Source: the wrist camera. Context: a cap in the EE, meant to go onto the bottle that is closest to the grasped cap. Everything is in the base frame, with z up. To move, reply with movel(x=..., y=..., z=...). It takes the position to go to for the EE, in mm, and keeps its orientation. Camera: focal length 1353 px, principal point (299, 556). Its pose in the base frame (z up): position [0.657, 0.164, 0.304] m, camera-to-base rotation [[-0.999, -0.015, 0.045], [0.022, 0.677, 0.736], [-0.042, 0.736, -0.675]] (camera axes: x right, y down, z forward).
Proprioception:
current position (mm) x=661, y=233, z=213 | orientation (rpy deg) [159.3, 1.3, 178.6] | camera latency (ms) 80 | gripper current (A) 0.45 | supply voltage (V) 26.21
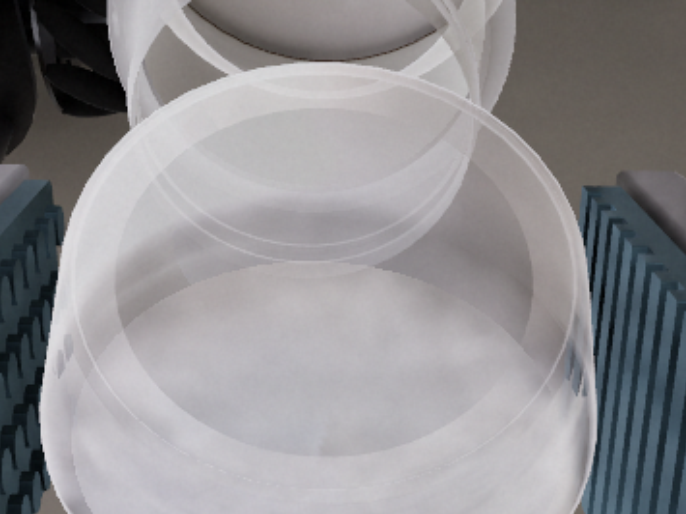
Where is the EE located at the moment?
x=661, y=233, z=213
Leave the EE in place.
movel(x=661, y=233, z=213)
